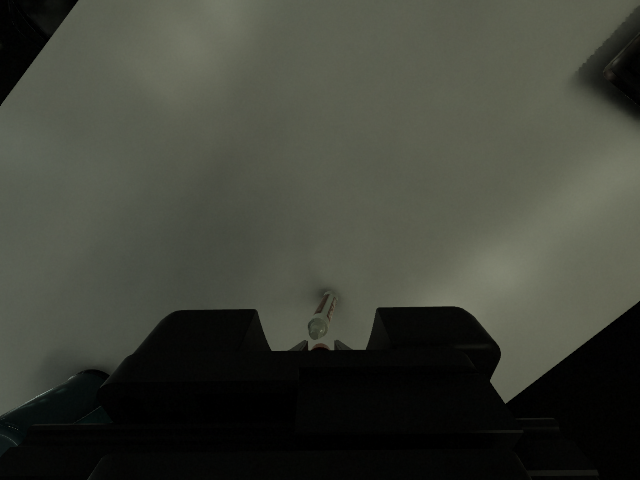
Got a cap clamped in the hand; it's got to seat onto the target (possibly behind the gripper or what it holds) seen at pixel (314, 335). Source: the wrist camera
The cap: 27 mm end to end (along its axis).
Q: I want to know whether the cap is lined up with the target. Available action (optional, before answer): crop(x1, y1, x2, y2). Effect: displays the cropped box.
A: crop(280, 280, 380, 380)
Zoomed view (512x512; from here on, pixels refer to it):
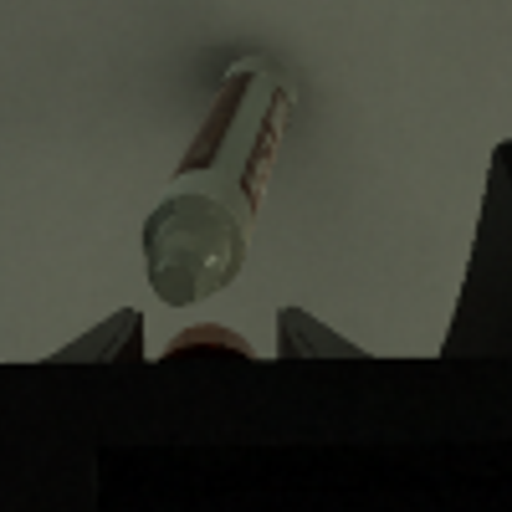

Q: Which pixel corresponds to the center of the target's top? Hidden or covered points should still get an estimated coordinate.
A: (175, 286)

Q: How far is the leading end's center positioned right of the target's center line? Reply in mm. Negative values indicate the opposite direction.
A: +8.5

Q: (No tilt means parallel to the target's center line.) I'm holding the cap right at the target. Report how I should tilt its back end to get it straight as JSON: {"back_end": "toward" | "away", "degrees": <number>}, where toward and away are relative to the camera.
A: {"back_end": "away", "degrees": 13.5}

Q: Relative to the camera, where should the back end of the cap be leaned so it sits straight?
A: Away from the camera

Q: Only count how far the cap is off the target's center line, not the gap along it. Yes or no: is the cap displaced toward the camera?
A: No

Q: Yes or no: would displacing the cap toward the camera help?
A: Yes

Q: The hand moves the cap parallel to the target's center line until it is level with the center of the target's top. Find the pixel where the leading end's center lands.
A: (226, 317)

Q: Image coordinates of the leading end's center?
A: (211, 382)

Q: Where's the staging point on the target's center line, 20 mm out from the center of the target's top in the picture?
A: (152, 352)

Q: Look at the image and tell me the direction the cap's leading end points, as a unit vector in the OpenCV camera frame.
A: [0.07, 0.21, 0.98]
